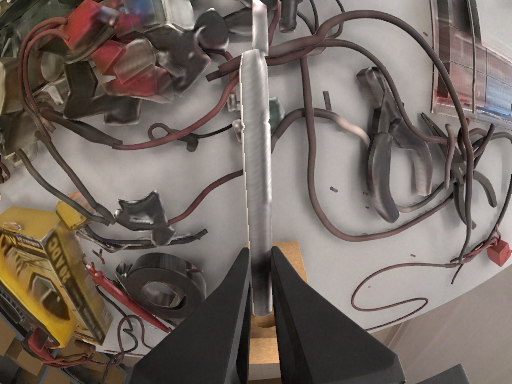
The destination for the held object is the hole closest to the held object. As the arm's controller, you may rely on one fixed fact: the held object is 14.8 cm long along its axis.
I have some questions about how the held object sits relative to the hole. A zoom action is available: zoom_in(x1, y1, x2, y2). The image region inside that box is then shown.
zoom_in(220, 240, 320, 340)
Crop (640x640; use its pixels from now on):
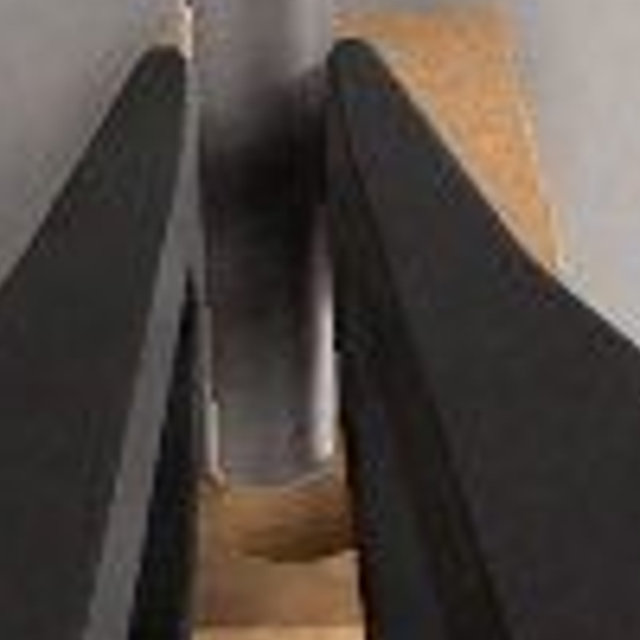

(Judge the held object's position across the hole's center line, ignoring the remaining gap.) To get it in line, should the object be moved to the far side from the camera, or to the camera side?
To the camera side, 2.9 mm.

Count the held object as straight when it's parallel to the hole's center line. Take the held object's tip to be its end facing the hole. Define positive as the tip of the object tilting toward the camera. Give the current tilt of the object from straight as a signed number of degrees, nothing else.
3

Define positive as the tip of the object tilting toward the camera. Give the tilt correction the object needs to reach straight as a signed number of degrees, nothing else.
-3

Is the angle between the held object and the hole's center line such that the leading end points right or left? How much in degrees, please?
0°

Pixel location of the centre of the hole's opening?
(293, 515)

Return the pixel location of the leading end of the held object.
(267, 475)

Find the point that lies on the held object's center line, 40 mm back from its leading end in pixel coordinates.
(256, 127)

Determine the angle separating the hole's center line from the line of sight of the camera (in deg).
34°

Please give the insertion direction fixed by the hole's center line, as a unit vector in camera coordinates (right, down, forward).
[0.03, 0.91, 0.42]

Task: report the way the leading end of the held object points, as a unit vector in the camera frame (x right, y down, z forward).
[0.04, 0.92, 0.38]

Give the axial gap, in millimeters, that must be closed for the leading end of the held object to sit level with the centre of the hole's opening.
2.3 mm

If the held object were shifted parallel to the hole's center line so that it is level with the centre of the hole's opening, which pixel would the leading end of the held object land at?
(268, 489)
